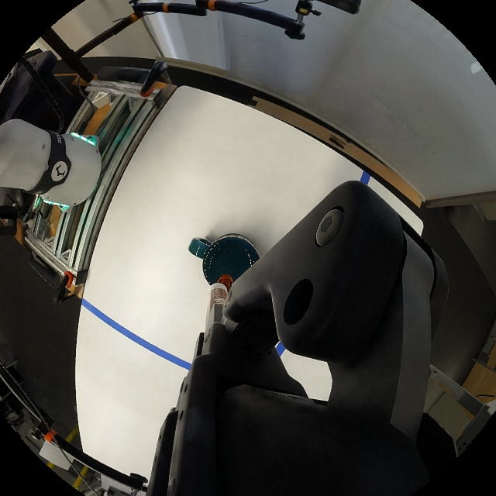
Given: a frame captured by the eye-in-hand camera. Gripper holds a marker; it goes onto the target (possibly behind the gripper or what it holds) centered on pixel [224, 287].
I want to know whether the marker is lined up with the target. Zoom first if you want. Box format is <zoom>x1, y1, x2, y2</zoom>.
<zoom>170, 230, 270, 330</zoom>
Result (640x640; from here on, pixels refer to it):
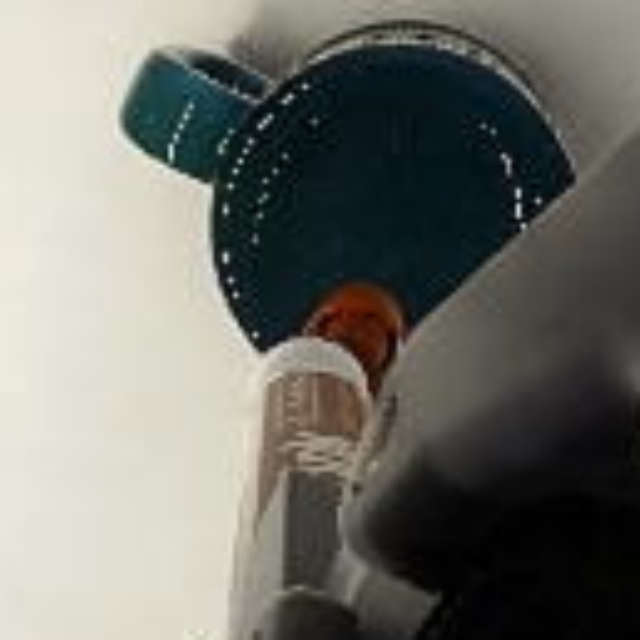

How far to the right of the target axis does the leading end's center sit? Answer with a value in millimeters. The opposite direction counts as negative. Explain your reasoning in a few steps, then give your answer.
Leading end at (308, 394), target at (349, 367)
Gap along the axis ≈ 9.9 mm
Pushed straight on, it lands at (314, 376)
Its miss has a component of 31.1 px left
Scale that way ≈ 6.33 px/mm
Offset = 31.1 / 6.33 = 4.9 mm
Final answer: -4.9

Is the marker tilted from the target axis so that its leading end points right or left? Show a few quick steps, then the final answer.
Leading end at (308, 394)
30 mm back along its center line: (310, 459)
If it were straight, that would be at (286, 461)
The difference has a component of 22.6 px right
At about 7.76 px/mm, that's 22.6 / 7.76 = 2.9 mm
Its tail end leans asin(2.9 / 30) = 6° that way, so its leading end points left
Final answer: left

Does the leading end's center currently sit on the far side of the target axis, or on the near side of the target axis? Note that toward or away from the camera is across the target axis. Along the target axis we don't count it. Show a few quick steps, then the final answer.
Leading end at (308, 394), target at (349, 367)
Gap along the axis ≈ 9.9 mm
Pushed straight on, it lands at (314, 376)
Its miss has a component of 18.9 px to the far side
Scale that way ≈ 6.02 px/mm
Offset = 18.9 / 6.02 = 3.1 mm
Final answer: far side
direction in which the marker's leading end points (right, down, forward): [-0.15, -0.07, 0.99]
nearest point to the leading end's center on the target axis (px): (345, 384)
